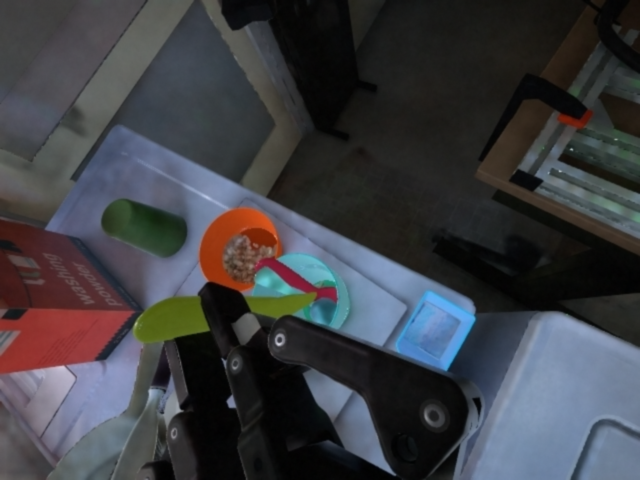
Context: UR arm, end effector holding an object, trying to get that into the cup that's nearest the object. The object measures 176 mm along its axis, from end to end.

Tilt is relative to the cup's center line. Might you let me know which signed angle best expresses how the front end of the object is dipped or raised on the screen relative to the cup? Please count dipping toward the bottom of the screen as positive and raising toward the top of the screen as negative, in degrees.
-6°
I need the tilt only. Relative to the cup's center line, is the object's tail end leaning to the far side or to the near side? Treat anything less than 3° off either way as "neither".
far side
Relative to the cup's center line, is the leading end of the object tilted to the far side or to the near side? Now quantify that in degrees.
4° to the near side
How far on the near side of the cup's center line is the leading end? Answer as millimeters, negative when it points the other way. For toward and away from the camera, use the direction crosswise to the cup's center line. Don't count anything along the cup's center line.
21.2
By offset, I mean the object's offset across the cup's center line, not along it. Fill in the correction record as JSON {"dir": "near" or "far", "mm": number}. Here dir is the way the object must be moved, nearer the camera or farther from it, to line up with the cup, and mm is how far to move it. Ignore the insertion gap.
{"dir": "far", "mm": 21.2}
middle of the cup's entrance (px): (294, 298)
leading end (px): (314, 299)
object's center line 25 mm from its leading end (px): (303, 300)
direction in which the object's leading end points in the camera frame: [0.33, 0.15, 0.93]
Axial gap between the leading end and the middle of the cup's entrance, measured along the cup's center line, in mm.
Hard to tell at this size: about 0 to 30 mm. A closer look would help.
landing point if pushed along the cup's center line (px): (316, 300)
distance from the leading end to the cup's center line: 21.4 mm
